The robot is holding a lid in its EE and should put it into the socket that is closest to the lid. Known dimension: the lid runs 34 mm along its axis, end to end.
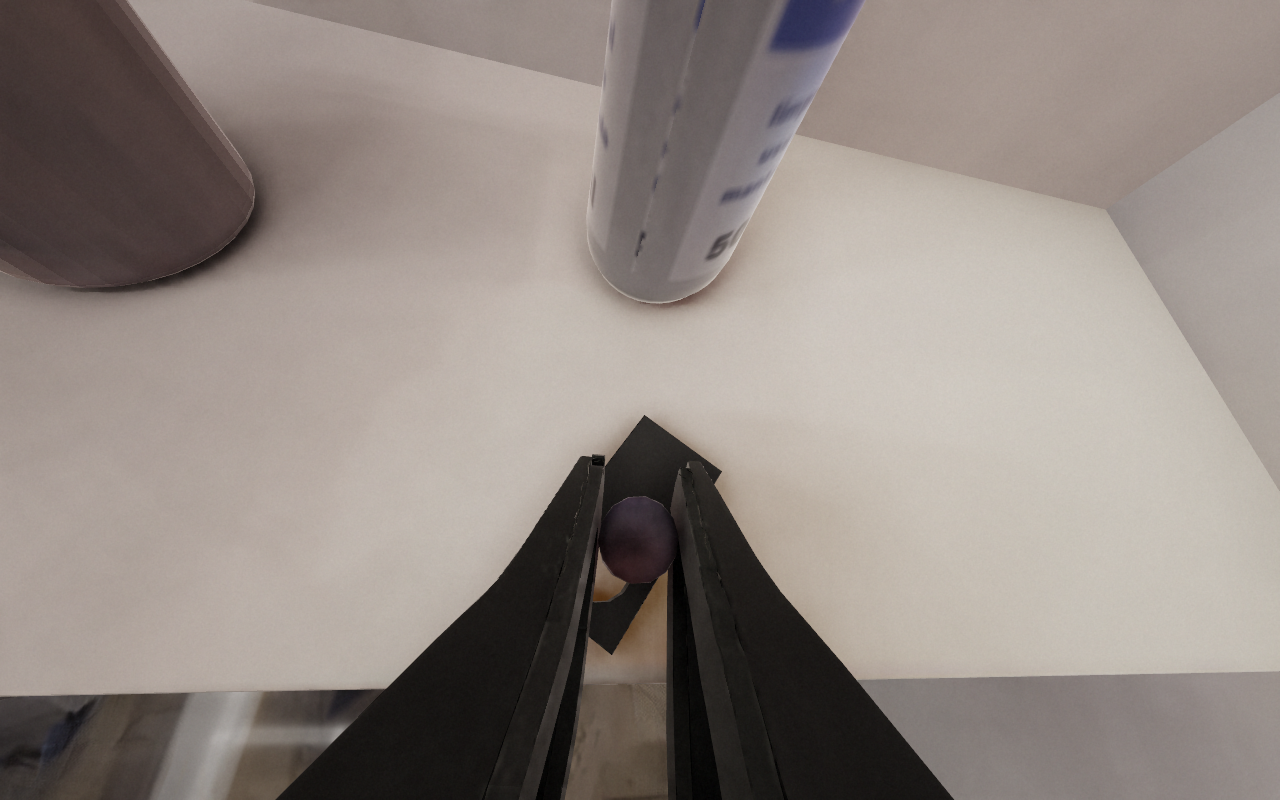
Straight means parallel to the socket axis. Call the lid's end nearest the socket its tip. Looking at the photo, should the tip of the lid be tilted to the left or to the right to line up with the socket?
To the left.
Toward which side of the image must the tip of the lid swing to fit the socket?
Left
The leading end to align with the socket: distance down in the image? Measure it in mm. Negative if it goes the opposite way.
4.0
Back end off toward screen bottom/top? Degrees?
Toward screen bottom, 2°
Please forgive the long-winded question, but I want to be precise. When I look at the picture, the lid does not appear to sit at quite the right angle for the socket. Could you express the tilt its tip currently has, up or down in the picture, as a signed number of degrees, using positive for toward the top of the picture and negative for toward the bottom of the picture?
+2°
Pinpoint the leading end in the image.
(631, 545)
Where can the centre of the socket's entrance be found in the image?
(601, 563)
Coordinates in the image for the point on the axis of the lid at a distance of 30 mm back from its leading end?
(637, 539)
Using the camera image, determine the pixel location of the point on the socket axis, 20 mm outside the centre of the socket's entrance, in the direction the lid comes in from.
(612, 560)
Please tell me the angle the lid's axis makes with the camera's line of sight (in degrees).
3 degrees
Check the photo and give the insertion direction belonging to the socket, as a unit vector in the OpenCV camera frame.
[-0.20, 0.40, 0.89]
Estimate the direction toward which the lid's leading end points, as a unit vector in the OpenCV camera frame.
[-0.06, 0.37, 0.93]
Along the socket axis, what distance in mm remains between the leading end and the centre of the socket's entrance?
Unclear when looking along the axis: about 1 to 13 mm. A look from the side would settle it.
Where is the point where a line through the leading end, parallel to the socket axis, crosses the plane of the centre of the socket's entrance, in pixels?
(626, 547)
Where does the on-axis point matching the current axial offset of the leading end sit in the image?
(605, 562)
